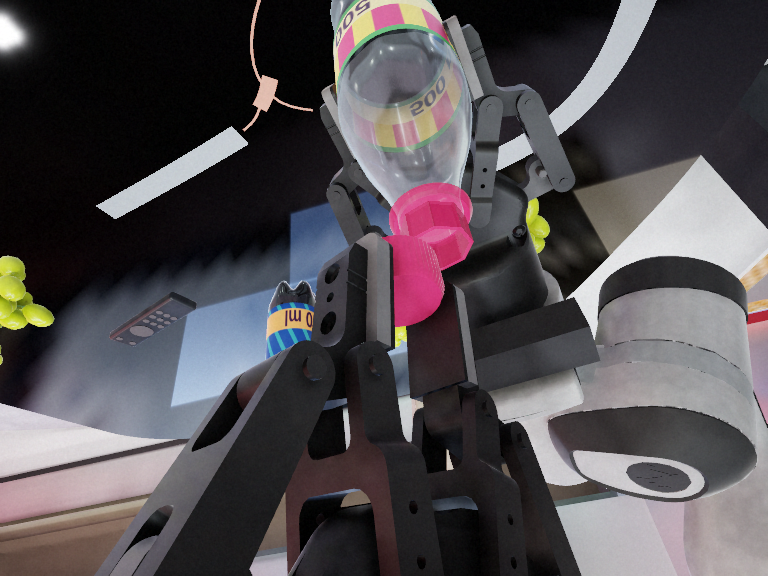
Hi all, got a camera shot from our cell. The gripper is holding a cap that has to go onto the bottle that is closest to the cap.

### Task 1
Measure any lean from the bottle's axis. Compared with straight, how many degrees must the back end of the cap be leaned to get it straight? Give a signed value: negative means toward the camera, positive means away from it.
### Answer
+4°

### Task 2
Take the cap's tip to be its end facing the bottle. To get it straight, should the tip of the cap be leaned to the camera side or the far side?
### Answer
Lean it 4° to the camera side.

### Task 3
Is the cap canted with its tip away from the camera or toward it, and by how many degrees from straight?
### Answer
Tip away from the camera, 4°

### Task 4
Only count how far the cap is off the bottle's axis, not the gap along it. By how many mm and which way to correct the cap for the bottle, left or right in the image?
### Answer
16.7 mm right

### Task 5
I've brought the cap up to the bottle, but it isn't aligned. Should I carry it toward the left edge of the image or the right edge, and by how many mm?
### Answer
The right edge, 16.7 mm

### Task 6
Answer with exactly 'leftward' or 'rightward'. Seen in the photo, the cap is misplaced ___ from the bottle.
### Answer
leftward
